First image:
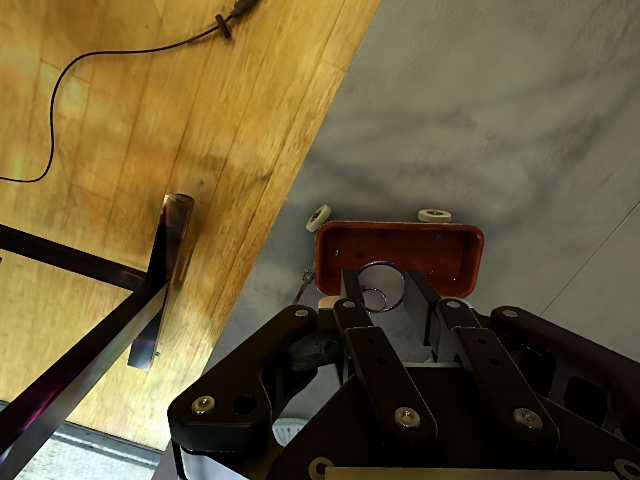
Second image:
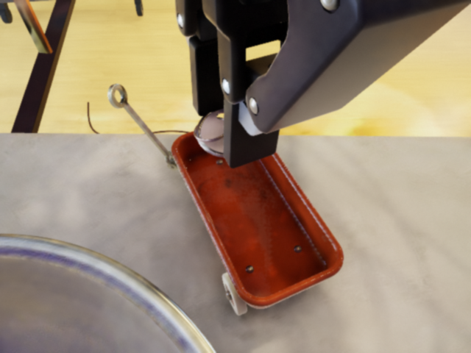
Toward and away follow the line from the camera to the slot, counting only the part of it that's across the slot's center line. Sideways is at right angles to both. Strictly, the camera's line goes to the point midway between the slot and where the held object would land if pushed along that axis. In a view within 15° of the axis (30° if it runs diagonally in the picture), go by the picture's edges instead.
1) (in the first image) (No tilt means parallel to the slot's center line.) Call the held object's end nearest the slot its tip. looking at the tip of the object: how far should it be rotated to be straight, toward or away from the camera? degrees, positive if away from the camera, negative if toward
+2°
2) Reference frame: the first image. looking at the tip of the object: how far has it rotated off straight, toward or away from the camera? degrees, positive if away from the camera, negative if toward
-2°
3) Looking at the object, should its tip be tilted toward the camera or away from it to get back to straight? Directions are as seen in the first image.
away
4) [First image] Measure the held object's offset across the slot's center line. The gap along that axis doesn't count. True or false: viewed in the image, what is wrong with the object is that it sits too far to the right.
False
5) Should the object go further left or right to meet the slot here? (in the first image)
right
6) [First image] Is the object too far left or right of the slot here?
left
